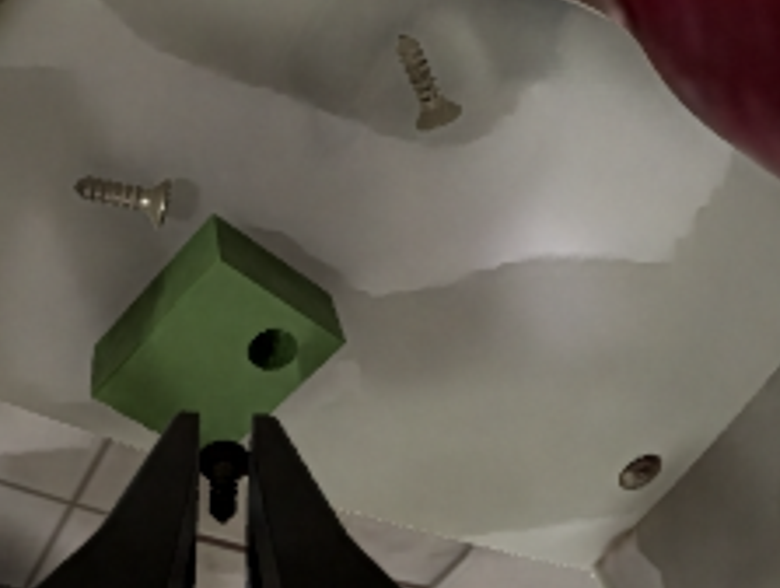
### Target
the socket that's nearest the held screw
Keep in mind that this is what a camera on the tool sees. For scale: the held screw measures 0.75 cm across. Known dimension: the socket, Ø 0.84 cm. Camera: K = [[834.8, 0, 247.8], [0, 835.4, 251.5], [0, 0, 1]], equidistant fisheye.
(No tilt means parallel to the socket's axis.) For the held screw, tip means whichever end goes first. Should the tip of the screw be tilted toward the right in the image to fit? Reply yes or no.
no
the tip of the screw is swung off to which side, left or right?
right
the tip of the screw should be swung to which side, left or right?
left
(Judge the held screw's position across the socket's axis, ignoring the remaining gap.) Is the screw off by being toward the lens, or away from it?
Toward the lens, 1.9 mm.
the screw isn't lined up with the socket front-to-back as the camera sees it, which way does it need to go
back, away from the camera
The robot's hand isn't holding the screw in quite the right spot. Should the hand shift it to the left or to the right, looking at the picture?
It should shift it to the right.
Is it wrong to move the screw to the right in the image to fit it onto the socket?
No
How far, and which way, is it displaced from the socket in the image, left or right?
9.8 mm left
